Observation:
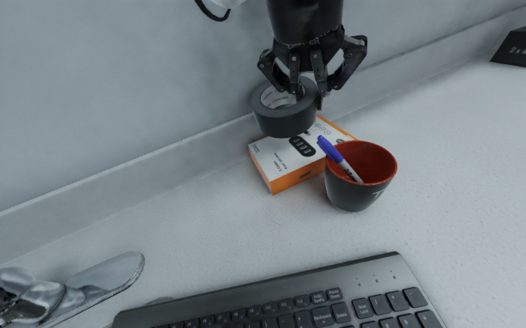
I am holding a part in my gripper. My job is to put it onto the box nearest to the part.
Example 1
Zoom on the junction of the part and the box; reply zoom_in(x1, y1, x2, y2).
zoom_in(200, 30, 450, 280)
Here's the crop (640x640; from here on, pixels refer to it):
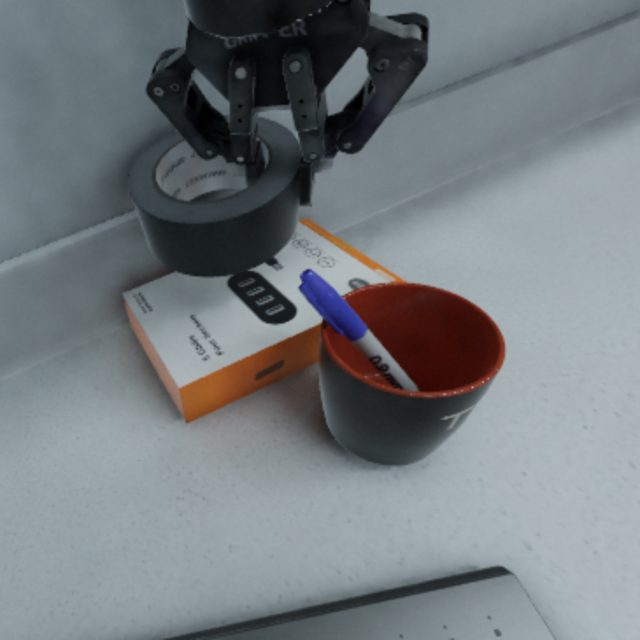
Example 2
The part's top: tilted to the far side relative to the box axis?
No
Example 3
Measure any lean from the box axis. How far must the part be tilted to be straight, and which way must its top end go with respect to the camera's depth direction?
11 degrees, top end away from the camera
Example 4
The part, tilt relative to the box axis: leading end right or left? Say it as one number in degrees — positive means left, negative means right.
-1
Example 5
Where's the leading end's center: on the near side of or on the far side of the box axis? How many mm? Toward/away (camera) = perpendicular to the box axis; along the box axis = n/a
Can't tell exactly from this view: somewhere between 18.0 mm to the far side and 28.0 mm to the far side. A closer look or another angle would help.
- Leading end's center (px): (219, 220)
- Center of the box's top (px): (253, 288)
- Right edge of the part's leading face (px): (297, 209)
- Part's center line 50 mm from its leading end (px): (210, 164)
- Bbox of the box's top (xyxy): [120, 217, 409, 388]
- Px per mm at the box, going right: 1.3
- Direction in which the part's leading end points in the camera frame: [0.23, 0.54, 0.81]
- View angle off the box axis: 51°
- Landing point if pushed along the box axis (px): (225, 276)
